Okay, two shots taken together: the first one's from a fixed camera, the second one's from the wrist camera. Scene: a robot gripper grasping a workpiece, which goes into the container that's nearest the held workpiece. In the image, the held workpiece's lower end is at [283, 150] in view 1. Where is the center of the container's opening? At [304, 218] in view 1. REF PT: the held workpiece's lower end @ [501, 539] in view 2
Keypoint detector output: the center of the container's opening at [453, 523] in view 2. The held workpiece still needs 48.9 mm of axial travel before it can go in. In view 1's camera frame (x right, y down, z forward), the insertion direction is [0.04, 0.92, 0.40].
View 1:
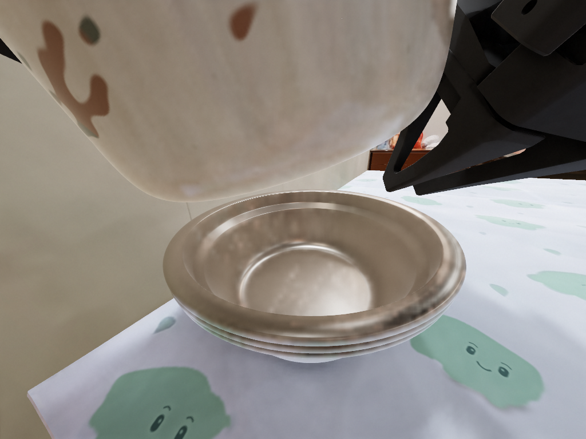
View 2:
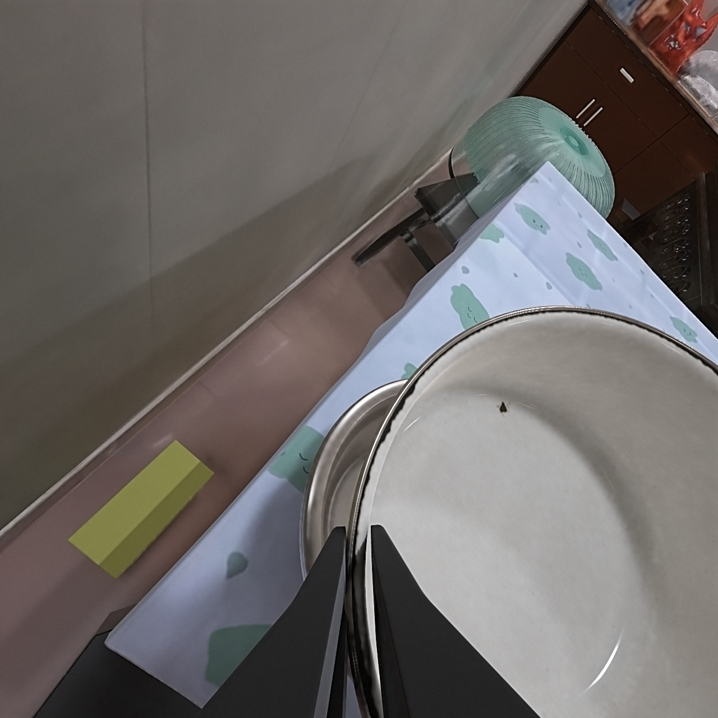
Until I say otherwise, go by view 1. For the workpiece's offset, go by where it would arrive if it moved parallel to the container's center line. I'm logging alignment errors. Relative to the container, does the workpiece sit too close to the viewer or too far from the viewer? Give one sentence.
It sits too close to the viewer.
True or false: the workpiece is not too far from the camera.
True
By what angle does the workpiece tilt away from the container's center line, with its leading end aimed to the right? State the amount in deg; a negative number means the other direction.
14
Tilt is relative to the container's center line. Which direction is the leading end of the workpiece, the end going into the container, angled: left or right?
right
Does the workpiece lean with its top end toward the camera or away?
toward
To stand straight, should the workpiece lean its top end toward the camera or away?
away
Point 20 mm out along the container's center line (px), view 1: [304, 192]
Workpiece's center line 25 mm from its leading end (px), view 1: [268, 103]
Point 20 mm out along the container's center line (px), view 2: [477, 522]
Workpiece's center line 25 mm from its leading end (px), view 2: [535, 547]
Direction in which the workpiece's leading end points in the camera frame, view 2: [-0.18, 0.33, 0.93]
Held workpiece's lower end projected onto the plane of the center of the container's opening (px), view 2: [435, 538]
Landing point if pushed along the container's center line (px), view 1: [287, 224]
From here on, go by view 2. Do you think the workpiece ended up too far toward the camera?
Yes
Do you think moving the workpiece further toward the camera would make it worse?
Yes
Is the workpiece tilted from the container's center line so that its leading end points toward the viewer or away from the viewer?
Away
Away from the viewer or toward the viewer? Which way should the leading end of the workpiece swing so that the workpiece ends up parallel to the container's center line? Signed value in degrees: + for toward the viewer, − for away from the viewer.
15
